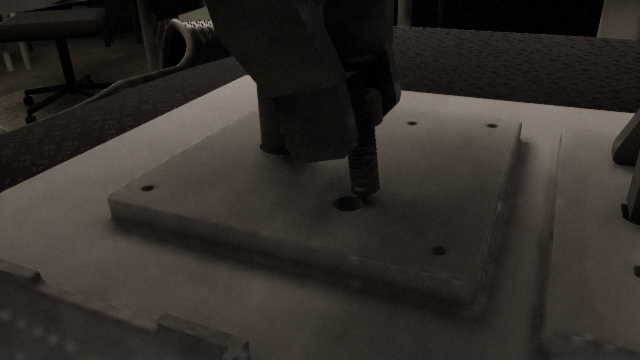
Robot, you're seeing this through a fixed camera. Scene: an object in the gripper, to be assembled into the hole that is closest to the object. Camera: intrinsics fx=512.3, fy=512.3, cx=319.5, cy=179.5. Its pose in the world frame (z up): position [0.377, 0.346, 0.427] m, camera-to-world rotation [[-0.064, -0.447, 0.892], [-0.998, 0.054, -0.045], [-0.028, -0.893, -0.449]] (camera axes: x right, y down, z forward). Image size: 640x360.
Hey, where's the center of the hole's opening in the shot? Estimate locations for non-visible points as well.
[347, 203]
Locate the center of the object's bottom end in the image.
[365, 189]
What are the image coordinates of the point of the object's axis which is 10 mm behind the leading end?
[362, 157]
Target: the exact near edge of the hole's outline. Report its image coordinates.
[347, 210]
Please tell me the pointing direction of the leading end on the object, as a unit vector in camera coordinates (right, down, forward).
[0.12, 0.90, 0.41]
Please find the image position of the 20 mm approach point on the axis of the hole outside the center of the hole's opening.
[347, 138]
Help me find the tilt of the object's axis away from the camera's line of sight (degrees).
64 degrees
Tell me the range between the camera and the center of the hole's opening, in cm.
14.6 cm
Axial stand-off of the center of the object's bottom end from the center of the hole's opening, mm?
3 mm
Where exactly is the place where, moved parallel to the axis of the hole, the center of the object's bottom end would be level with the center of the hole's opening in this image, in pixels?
[365, 198]
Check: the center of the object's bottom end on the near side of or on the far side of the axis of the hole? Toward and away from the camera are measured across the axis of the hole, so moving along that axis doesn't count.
Far side
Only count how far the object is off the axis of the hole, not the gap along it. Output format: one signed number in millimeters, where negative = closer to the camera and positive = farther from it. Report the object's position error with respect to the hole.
3
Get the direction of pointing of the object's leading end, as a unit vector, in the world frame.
[-0.05, -0.09, -0.99]
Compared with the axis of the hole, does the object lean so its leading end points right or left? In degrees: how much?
Right, 6 degrees
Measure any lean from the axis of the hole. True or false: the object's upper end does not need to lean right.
false
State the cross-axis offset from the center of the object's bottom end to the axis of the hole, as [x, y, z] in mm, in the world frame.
[-2.1, 5.3, 0.0]
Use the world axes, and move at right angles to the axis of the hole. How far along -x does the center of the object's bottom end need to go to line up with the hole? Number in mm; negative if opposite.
2
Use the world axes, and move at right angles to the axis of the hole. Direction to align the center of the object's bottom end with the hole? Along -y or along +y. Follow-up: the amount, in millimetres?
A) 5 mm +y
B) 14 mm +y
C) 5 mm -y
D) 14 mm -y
A
